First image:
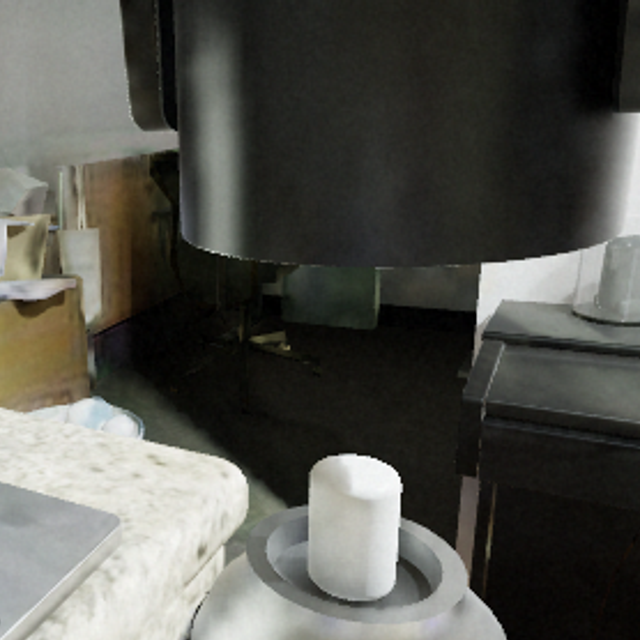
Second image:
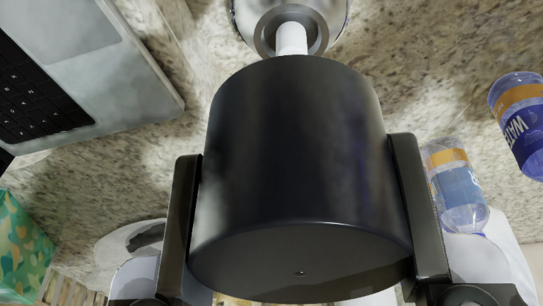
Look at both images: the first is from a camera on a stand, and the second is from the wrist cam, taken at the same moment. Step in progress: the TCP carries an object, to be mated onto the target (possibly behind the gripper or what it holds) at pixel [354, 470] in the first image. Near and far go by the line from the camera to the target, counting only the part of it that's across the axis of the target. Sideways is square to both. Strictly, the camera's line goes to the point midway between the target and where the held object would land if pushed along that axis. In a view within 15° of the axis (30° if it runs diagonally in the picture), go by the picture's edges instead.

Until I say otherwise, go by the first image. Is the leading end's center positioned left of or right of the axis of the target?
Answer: Right
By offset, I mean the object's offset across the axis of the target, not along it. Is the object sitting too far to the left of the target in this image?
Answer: No
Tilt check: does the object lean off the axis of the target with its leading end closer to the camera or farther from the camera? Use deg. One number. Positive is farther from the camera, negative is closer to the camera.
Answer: 1
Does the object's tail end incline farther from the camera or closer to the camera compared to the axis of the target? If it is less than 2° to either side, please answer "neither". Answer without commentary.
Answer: neither
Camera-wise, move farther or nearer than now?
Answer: Nearer
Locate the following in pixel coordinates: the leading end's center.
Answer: [379, 223]
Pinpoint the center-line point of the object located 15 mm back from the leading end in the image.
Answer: [384, 105]
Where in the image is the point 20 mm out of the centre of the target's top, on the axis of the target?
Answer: [360, 335]
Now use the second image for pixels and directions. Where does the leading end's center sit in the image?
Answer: [293, 122]
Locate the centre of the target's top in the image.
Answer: [291, 61]
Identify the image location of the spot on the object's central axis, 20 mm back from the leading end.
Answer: [295, 176]
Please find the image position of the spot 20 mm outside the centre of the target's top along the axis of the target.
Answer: [292, 98]
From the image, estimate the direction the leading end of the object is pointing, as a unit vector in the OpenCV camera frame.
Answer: [0.01, -0.80, 0.60]
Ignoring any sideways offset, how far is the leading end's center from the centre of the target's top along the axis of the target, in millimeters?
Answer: 34.4 mm
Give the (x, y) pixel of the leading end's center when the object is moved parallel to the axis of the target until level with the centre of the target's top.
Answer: [291, 53]
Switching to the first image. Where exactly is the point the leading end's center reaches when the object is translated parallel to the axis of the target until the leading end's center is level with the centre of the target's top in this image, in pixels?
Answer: [367, 461]
